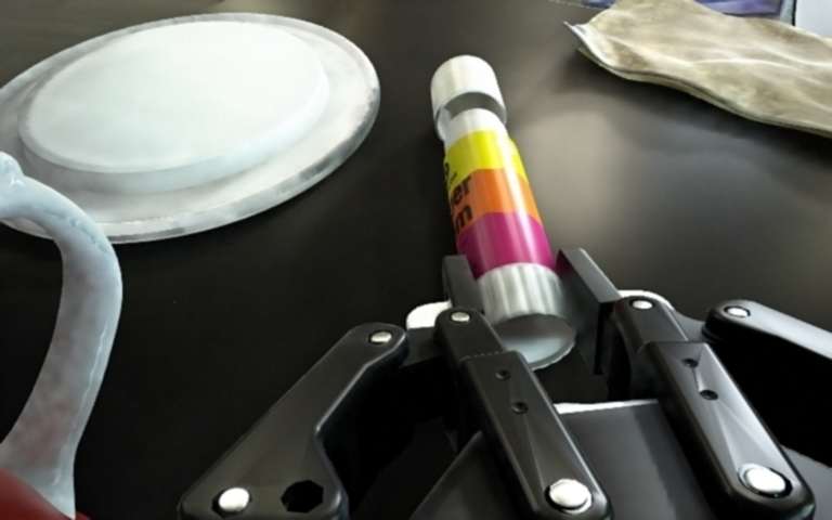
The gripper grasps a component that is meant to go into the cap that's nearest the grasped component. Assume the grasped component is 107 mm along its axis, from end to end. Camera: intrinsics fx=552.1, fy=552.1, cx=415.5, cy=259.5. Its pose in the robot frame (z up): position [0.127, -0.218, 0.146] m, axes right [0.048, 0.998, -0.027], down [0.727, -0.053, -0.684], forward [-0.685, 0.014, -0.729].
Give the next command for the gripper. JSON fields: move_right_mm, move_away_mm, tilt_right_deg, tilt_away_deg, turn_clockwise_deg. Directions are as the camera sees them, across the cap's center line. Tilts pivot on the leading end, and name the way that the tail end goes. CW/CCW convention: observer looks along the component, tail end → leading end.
{"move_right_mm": -0.3, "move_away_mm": -2.1, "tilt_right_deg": -1, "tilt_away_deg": 0, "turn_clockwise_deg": 0}

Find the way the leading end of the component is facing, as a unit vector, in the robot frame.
[-1.00, -0.02, -0.01]

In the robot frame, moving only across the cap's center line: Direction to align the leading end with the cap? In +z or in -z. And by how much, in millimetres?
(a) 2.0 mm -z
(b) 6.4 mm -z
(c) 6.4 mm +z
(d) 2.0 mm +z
d

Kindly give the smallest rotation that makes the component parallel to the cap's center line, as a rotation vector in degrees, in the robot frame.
[0, 1, -1]

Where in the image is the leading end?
(473, 133)

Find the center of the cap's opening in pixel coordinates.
(470, 121)

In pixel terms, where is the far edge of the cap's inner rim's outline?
(476, 148)

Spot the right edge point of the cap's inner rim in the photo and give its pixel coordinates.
(503, 113)

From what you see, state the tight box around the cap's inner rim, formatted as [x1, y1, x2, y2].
[437, 91, 503, 149]

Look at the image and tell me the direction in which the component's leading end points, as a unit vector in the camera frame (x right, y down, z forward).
[-0.07, -0.72, 0.69]

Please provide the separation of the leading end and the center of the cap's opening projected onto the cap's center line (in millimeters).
5.7 mm

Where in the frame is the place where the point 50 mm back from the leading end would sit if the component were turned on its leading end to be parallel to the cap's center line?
(490, 213)

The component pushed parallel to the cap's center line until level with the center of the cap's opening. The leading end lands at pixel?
(472, 125)
